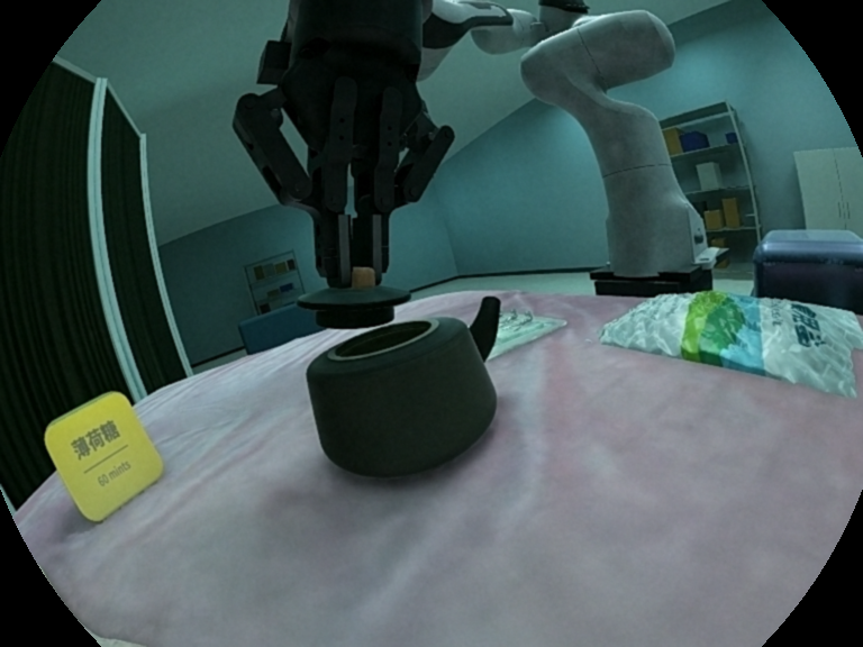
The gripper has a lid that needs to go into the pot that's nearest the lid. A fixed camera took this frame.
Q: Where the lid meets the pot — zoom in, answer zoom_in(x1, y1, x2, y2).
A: zoom_in(250, 170, 480, 400)
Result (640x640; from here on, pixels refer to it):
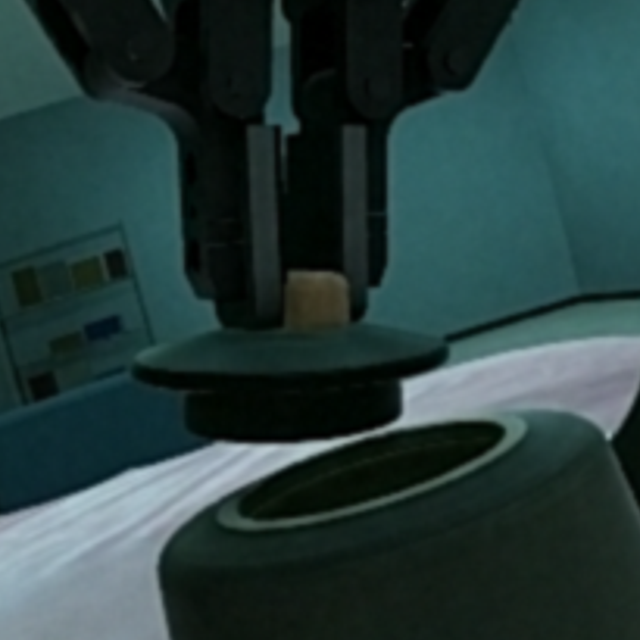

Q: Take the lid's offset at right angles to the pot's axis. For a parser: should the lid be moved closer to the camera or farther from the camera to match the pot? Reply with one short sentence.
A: It should be moved closer to the camera.

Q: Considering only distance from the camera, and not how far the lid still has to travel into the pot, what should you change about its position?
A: Move it closer to the camera

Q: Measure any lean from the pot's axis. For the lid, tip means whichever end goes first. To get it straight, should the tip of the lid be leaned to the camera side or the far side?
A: Lean it 5° to the camera side.

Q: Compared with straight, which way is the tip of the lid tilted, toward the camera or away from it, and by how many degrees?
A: Away from the camera, 5°

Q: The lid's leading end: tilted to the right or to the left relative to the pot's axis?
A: Left

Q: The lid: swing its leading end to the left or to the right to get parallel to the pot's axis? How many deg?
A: Right, 14 deg

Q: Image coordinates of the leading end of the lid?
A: (292, 416)

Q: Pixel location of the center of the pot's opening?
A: (369, 465)

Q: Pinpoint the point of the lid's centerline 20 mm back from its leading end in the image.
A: (287, 311)

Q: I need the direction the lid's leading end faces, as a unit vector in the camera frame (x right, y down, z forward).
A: [0.00, 0.97, 0.23]

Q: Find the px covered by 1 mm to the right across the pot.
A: 5.5

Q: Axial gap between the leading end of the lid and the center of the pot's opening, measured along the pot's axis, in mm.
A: 11 mm

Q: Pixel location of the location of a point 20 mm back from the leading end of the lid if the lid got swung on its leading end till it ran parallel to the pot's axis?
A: (262, 315)

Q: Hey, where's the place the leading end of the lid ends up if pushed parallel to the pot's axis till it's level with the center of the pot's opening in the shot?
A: (309, 471)
